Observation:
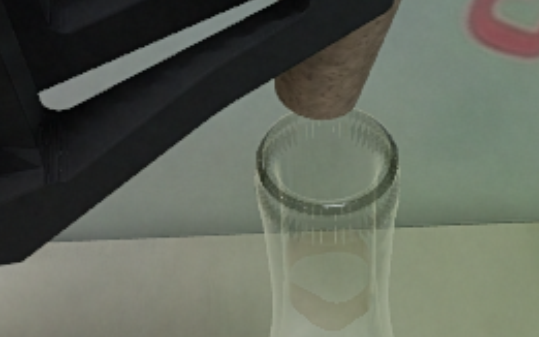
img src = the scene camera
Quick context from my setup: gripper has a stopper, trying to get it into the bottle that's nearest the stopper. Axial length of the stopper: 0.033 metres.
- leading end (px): [315, 92]
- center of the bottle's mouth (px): [326, 152]
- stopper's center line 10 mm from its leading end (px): [324, 54]
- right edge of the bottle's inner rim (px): [384, 150]
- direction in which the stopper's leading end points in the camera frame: [-0.11, 0.67, 0.74]
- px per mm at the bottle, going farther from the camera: 4.0
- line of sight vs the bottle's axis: 39.8 degrees
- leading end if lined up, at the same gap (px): [326, 135]
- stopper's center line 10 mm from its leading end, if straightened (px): [314, 55]
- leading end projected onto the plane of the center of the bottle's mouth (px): [316, 109]

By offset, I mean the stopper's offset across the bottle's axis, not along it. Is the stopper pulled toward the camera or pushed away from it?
pushed

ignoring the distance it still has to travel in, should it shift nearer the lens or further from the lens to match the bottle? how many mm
nearer the lens, 11.6 mm

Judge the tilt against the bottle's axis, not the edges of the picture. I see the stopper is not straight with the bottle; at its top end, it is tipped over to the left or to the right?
It is tipped to the right.
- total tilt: 11.3 degrees
